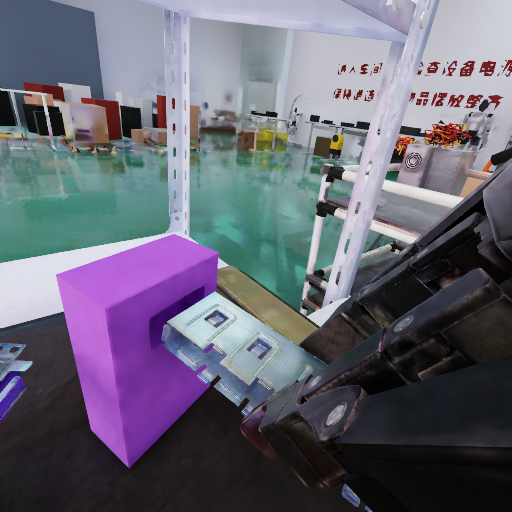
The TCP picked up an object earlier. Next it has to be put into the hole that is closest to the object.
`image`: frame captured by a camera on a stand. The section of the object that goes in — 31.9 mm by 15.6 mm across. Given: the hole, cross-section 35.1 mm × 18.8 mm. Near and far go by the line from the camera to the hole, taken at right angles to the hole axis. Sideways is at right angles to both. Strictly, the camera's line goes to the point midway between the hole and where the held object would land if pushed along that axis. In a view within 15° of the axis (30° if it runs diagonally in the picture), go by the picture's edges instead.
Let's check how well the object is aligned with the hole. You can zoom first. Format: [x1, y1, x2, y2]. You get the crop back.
[120, 220, 320, 420]
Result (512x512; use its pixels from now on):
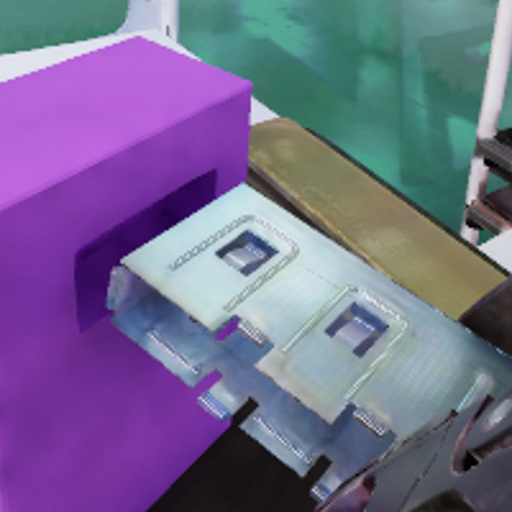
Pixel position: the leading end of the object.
(174, 243)
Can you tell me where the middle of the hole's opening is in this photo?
(152, 244)
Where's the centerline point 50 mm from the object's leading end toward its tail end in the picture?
(401, 418)
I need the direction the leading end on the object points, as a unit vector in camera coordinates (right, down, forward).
[-0.80, -0.49, 0.35]
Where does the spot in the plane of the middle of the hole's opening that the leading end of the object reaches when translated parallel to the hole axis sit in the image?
(151, 230)
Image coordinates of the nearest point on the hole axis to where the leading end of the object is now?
(175, 257)
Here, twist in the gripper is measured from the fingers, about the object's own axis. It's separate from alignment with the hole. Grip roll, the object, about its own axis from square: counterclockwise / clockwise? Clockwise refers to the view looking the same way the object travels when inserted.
clockwise
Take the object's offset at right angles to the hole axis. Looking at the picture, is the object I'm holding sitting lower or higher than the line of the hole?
higher
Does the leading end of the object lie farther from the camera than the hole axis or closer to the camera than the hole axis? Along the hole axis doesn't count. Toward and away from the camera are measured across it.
closer
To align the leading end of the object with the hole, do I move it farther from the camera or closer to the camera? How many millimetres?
farther, 2.9 mm
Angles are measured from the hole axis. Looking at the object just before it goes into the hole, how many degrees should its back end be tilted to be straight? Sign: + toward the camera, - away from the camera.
+8.1°
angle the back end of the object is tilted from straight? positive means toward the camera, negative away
-8.1°
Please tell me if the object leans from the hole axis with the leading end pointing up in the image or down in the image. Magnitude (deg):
up, 6.8°
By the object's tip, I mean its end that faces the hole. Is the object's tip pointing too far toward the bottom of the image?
No
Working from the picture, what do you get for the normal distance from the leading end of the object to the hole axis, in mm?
3.5 mm
